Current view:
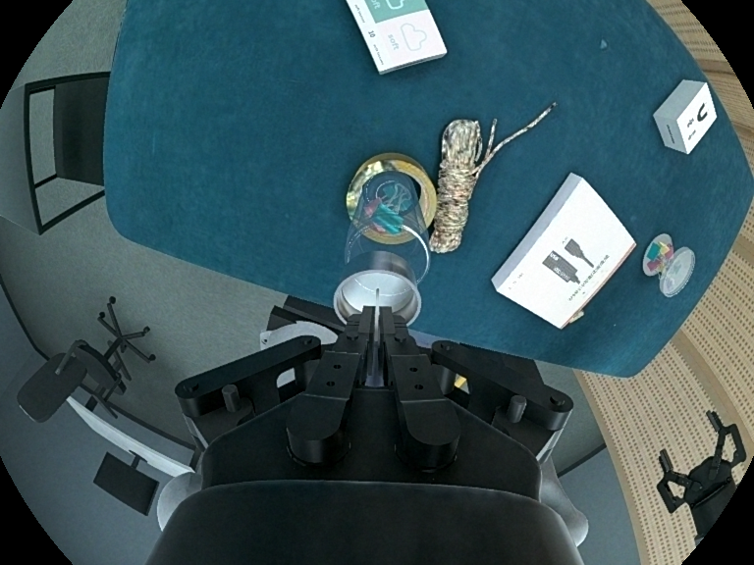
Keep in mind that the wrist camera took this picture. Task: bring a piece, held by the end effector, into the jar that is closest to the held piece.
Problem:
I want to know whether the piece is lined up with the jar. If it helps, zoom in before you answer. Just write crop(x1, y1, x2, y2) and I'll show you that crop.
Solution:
crop(280, 190, 450, 360)
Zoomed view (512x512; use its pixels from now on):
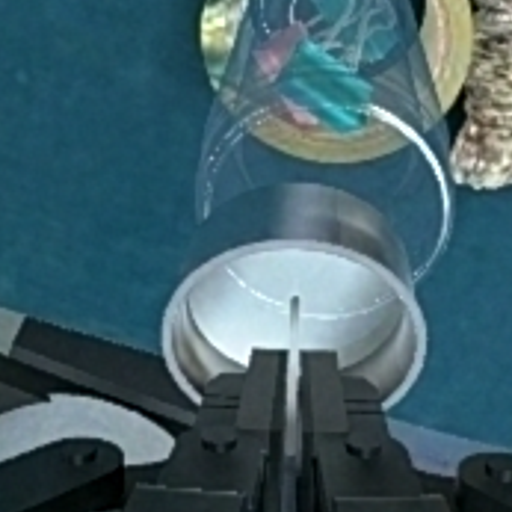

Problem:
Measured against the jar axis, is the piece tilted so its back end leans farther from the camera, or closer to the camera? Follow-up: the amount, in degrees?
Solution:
5° farther

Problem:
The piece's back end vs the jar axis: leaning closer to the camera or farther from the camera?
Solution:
Farther

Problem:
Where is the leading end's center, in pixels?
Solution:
[296, 278]

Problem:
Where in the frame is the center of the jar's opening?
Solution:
[324, 216]

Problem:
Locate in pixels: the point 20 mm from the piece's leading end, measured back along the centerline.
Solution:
[293, 343]

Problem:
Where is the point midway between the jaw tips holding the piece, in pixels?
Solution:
[291, 413]

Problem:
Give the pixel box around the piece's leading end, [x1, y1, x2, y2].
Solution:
[183, 182, 409, 359]

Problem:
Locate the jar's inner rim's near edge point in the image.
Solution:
[330, 109]

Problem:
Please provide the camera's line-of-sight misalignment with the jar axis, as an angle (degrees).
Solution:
29

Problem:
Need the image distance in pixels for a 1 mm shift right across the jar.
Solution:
4.3

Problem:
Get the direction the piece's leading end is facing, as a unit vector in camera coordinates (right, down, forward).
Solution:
[0.02, -0.62, 0.78]

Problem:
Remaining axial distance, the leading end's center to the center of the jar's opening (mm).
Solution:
25.9 mm

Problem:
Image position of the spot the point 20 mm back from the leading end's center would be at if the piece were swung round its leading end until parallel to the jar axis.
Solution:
[291, 336]

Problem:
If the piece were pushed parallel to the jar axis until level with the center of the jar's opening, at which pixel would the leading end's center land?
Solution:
[300, 217]

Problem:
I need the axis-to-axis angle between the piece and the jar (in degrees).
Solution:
5
